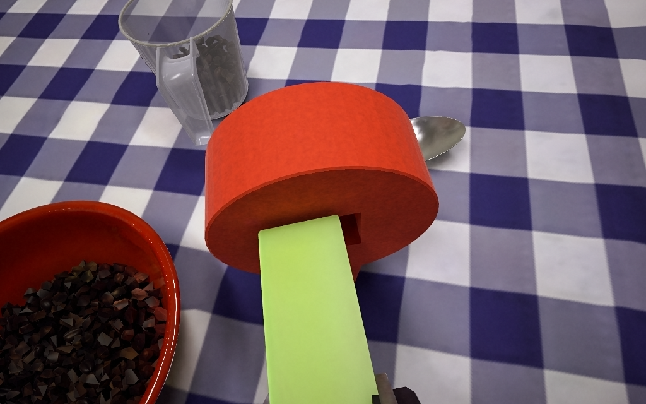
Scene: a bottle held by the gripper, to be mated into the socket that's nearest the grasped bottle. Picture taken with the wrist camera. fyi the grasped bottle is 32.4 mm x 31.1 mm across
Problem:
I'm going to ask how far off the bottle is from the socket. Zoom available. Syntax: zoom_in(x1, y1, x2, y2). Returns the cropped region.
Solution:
zoom_in(140, 114, 430, 404)
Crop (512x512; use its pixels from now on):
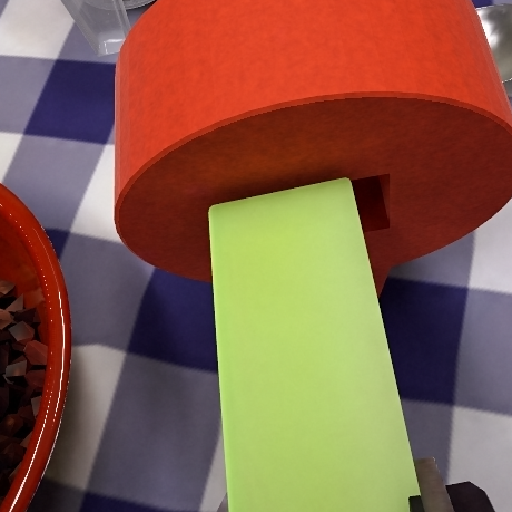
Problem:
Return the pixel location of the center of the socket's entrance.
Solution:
(325, 214)
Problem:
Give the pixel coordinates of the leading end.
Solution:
(289, 219)
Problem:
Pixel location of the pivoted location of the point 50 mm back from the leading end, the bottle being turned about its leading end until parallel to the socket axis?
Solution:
(320, 442)
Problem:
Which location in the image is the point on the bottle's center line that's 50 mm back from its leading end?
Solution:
(322, 437)
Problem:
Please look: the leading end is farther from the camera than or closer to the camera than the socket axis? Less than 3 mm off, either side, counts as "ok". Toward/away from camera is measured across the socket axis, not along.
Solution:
closer
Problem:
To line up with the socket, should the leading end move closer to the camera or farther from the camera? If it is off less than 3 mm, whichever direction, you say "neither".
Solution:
farther
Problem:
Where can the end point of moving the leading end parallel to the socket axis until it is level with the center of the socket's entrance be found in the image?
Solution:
(288, 208)
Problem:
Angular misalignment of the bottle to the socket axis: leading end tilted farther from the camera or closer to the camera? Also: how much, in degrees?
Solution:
farther, 5 degrees
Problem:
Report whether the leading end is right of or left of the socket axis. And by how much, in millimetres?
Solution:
left, 9.0 mm
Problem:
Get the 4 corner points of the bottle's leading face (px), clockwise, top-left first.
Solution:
(210, 200), (346, 172), (357, 235), (240, 259)
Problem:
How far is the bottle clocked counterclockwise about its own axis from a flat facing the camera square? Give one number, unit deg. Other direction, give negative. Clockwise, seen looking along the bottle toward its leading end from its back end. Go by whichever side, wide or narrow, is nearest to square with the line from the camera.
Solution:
5
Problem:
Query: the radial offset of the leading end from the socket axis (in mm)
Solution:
11.3 mm
